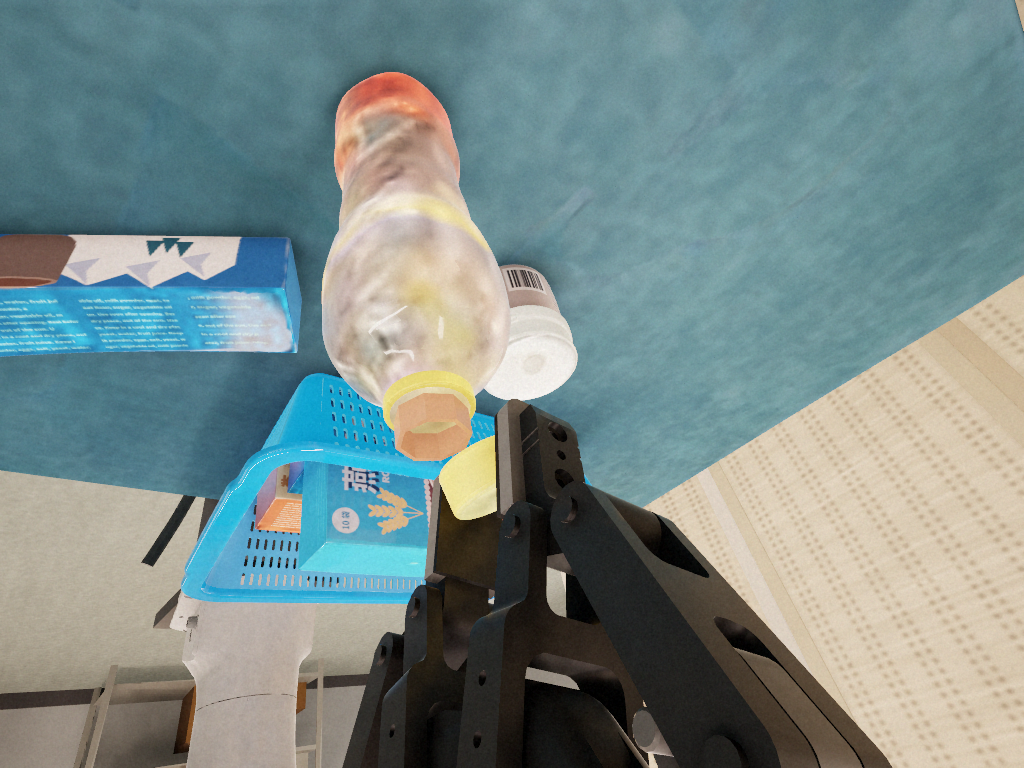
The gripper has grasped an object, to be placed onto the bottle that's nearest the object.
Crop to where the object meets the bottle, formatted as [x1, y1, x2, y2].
[350, 290, 620, 560]
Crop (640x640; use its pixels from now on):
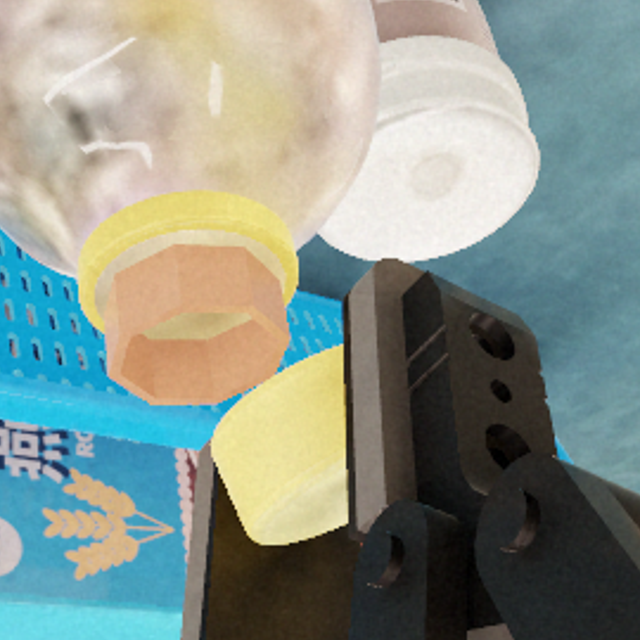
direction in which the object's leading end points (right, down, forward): [-0.45, -0.80, 0.41]
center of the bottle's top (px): (200, 357)
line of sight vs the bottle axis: 56 degrees
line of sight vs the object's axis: 72 degrees
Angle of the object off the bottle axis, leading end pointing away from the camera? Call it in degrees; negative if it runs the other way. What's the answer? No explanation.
-11
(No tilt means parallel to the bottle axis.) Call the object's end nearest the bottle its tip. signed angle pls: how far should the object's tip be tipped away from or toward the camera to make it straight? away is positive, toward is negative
+11°
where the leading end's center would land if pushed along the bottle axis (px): (302, 337)
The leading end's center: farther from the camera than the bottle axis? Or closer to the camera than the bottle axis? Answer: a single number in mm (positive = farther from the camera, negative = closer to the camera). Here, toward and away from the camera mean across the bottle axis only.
-0.6
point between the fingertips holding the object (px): (351, 416)
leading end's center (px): (313, 395)
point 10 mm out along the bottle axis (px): (208, 422)
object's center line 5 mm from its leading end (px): (330, 428)
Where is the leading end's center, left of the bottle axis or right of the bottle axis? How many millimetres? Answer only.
13.6 mm right
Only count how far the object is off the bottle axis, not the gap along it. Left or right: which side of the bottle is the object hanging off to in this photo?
right
